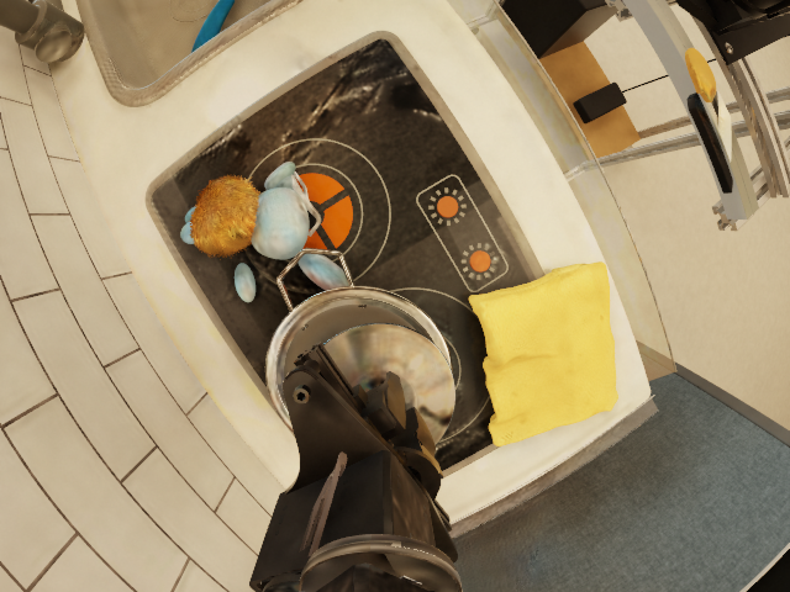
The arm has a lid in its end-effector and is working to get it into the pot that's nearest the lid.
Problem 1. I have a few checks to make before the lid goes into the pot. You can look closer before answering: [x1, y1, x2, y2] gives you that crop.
[240, 210, 580, 550]
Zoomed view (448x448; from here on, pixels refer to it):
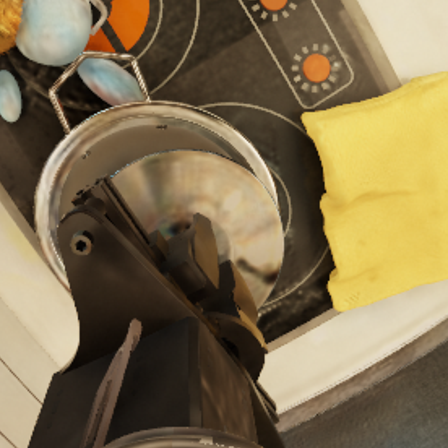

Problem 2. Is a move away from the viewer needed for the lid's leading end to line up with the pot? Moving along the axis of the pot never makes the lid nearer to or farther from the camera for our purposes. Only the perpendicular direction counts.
no

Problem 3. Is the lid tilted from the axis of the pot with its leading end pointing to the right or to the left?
left

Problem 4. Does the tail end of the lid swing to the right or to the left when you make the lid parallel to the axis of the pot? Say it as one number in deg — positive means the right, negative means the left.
-11

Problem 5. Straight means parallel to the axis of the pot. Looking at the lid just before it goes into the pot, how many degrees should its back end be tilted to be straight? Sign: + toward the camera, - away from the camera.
-7°

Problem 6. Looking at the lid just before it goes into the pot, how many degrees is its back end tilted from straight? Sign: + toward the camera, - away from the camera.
+7°

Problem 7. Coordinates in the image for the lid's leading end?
[182, 255]

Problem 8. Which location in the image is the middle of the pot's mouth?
[155, 226]

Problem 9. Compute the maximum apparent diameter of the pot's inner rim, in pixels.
213

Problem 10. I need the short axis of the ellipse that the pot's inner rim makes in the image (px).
196

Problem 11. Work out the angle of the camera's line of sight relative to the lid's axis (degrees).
22

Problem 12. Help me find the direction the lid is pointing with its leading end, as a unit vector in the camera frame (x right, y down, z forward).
[-0.23, -0.06, 0.97]

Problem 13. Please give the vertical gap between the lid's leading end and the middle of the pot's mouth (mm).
15

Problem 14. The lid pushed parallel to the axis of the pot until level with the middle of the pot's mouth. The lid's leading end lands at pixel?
[182, 239]

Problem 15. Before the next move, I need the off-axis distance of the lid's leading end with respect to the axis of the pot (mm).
13
